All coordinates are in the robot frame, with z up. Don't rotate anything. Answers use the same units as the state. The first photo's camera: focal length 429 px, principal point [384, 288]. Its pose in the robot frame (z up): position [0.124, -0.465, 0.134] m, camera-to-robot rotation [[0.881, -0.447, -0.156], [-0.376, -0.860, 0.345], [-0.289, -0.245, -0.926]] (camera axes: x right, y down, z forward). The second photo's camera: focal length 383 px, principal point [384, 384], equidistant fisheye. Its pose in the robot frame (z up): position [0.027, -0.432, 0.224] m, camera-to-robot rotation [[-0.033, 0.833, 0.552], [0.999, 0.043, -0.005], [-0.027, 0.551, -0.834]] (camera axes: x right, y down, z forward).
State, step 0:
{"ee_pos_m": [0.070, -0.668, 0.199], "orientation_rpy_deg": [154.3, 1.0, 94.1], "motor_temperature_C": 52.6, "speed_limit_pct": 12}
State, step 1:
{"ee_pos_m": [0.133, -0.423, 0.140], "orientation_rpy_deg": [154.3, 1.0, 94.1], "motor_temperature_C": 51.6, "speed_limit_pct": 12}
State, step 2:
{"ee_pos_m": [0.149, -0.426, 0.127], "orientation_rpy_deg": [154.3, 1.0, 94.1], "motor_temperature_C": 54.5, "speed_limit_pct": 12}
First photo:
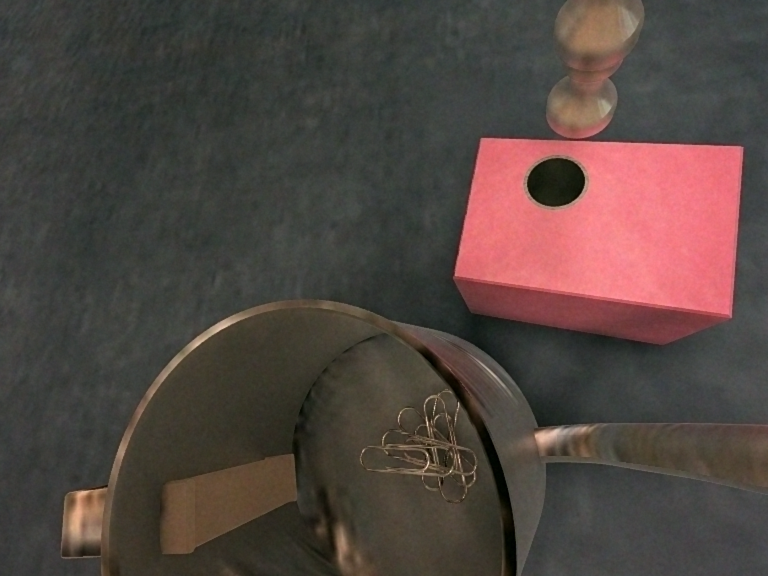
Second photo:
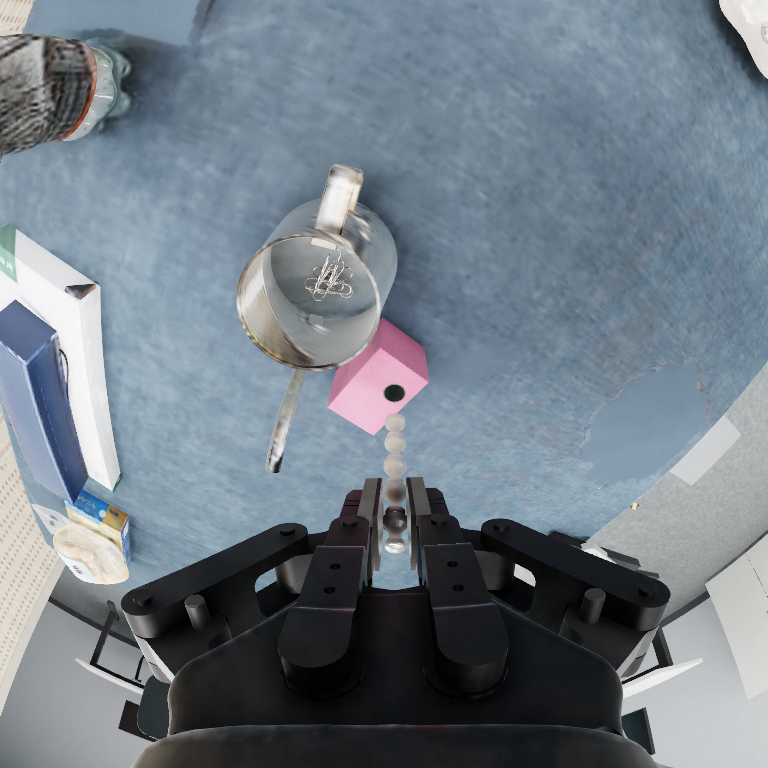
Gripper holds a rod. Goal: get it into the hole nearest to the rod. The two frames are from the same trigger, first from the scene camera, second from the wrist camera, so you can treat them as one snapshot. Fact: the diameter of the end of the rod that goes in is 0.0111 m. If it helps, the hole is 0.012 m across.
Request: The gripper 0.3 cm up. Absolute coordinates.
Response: [0.149, -0.426, 0.130]
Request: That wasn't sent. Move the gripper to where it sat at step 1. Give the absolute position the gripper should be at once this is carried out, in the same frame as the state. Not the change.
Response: [0.133, -0.423, 0.140]
